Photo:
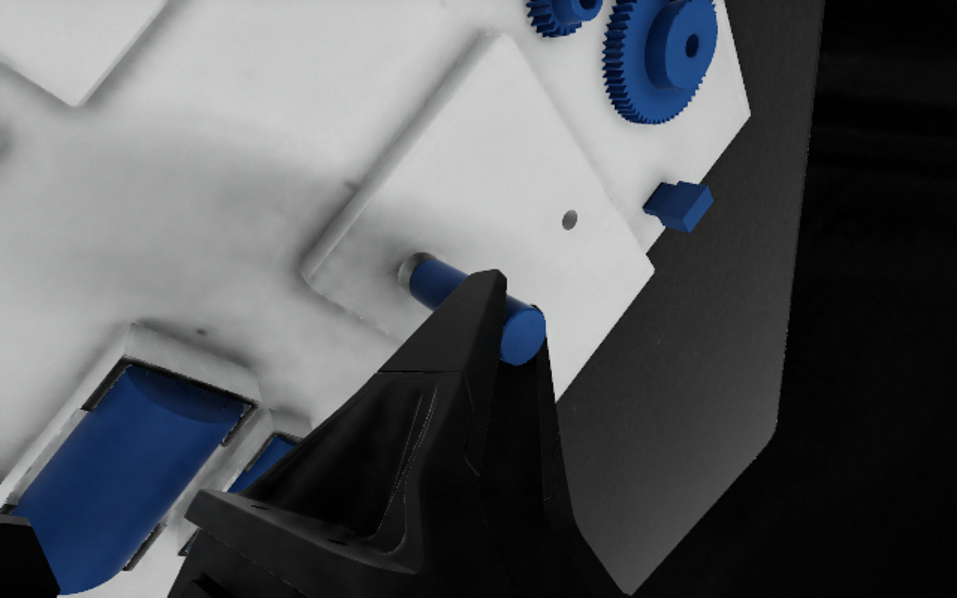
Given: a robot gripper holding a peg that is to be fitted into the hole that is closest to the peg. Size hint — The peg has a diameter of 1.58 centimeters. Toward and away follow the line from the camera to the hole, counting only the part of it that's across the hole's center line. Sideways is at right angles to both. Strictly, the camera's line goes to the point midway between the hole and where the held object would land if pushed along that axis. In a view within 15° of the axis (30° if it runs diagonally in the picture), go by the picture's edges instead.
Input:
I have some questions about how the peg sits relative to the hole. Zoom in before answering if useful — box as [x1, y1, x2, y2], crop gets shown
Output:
[340, 190, 540, 390]
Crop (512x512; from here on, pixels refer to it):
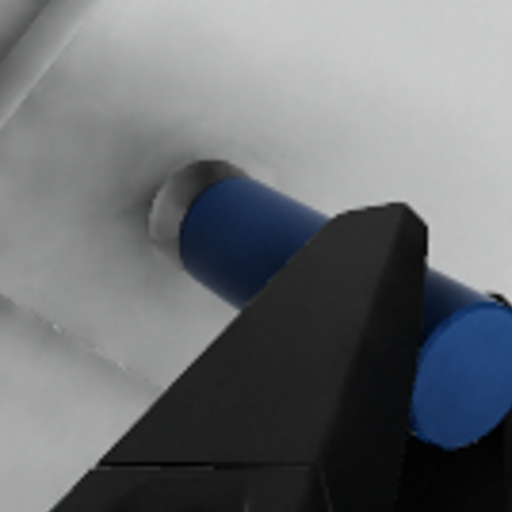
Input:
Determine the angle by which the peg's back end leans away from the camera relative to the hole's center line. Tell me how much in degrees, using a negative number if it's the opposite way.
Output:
0.4
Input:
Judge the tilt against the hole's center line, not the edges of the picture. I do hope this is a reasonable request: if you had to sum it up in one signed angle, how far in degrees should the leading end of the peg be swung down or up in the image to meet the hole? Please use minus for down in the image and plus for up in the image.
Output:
+4.0°
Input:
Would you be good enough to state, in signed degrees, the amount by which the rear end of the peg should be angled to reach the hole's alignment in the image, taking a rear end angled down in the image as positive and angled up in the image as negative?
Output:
+4.0°
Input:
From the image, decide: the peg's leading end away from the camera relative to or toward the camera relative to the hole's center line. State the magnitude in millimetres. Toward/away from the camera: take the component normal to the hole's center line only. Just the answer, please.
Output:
toward, 3 mm
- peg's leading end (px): (230, 232)
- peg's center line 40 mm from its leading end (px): (415, 343)
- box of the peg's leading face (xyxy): [176, 174, 280, 288]
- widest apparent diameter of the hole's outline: 119 px
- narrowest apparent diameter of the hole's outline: 101 px
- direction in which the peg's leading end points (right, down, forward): [-0.57, -0.32, 0.75]
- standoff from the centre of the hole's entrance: 12 mm
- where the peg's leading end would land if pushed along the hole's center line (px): (192, 202)
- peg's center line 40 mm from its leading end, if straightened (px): (397, 363)
